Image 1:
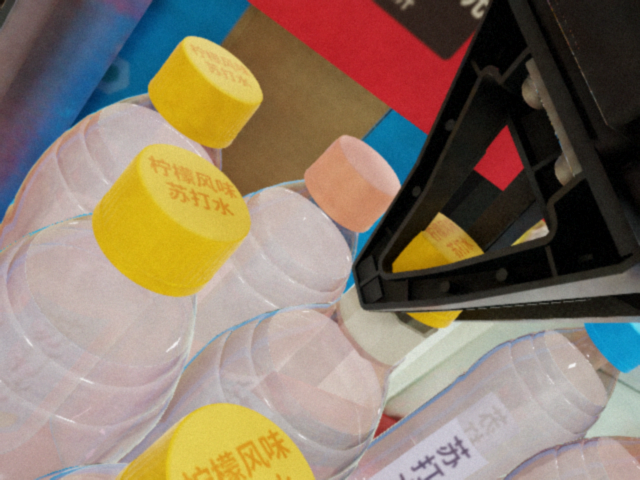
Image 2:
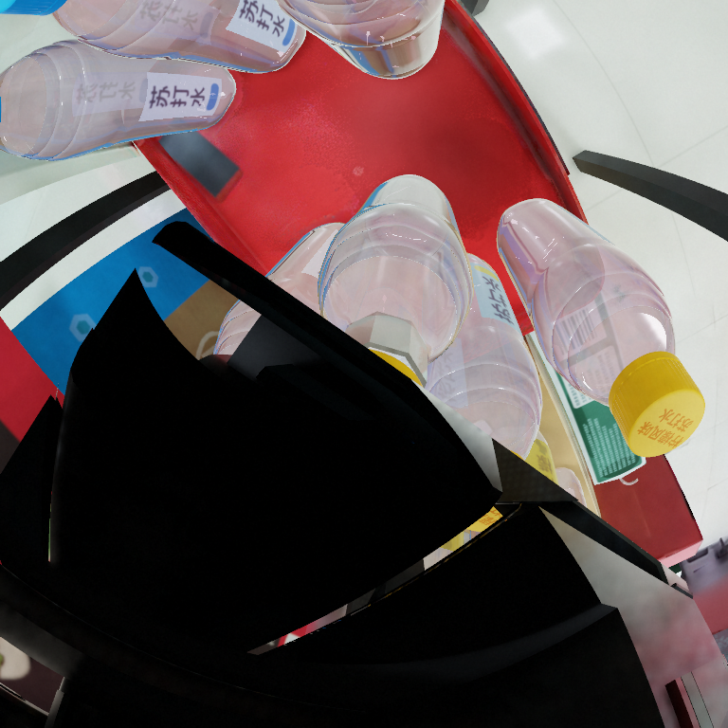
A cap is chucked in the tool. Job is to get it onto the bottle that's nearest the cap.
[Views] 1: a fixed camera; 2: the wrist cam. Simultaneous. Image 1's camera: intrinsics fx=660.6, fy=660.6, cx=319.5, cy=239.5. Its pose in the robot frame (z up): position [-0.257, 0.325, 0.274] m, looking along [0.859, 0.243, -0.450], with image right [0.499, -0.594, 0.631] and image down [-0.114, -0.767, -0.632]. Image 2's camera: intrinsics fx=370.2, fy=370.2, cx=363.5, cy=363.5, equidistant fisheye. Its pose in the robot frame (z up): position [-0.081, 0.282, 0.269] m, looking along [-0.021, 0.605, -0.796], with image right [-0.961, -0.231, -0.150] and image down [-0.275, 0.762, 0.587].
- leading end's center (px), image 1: (408, 286)
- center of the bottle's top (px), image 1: (405, 300)
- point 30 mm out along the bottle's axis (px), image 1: (484, 231)
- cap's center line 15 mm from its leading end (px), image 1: (442, 248)
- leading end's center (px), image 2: (364, 394)
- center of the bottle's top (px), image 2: (376, 384)
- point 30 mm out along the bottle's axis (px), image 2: (358, 477)
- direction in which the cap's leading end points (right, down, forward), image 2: [0.20, -0.66, 0.73]
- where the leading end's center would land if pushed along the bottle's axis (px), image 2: (365, 388)
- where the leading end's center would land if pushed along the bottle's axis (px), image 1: (402, 291)
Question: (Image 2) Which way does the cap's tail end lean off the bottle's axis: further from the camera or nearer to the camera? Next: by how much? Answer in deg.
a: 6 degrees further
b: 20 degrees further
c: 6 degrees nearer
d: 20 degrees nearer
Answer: a
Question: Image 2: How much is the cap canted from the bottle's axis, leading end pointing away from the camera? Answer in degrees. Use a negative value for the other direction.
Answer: -6
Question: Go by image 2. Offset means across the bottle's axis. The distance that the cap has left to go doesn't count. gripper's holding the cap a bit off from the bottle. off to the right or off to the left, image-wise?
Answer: to the left
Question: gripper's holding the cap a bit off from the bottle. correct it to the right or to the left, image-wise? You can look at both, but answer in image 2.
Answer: to the right
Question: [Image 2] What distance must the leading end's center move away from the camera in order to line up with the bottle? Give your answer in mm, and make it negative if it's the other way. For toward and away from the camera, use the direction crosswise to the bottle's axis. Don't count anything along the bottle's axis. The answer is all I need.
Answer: -2.4
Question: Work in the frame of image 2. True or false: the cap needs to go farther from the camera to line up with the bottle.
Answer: False
